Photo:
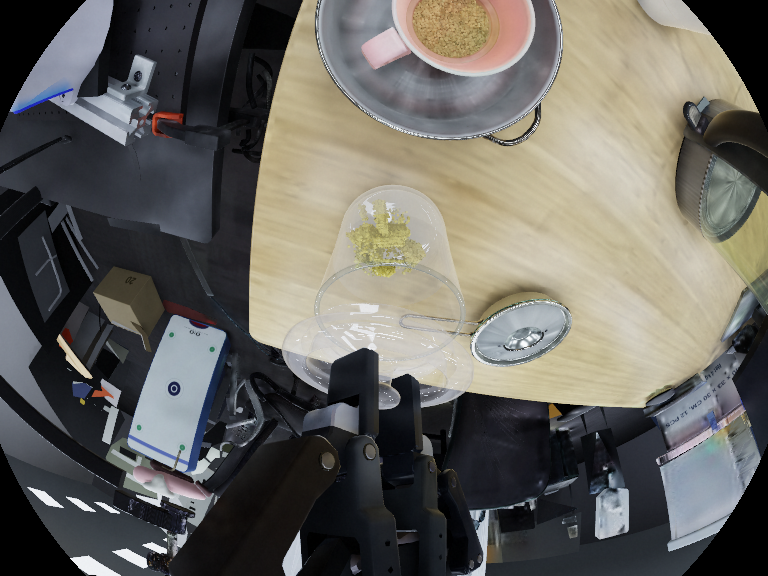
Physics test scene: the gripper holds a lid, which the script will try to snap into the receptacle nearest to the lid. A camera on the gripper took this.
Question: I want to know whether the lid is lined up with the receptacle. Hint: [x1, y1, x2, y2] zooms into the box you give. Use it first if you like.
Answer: [230, 190, 530, 490]
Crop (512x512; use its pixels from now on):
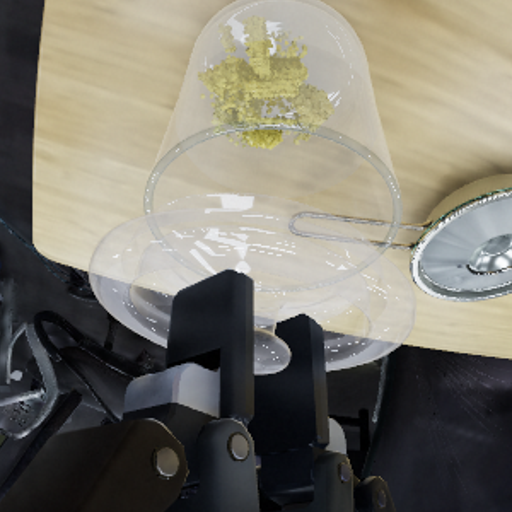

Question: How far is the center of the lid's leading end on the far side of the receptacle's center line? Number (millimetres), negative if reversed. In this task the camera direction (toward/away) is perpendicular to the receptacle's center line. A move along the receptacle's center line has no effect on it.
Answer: -9.7

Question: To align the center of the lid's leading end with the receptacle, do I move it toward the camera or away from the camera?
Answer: away

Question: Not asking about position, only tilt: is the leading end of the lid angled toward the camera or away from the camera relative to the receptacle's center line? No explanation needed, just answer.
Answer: toward

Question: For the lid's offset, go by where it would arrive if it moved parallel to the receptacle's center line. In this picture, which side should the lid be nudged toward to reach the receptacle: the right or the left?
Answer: It should be nudged toward the right.

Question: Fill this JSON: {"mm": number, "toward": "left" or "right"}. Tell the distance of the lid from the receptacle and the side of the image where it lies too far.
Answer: {"mm": 4.0, "toward": "left"}
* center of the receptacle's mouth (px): [272, 225]
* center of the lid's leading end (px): [256, 266]
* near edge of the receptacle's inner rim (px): [278, 130]
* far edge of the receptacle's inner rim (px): [267, 289]
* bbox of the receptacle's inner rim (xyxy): [151, 131, 394, 289]
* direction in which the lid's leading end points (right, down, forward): [0.14, -0.76, 0.64]
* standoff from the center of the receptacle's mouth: 23.4 mm
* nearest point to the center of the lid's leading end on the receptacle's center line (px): [269, 285]
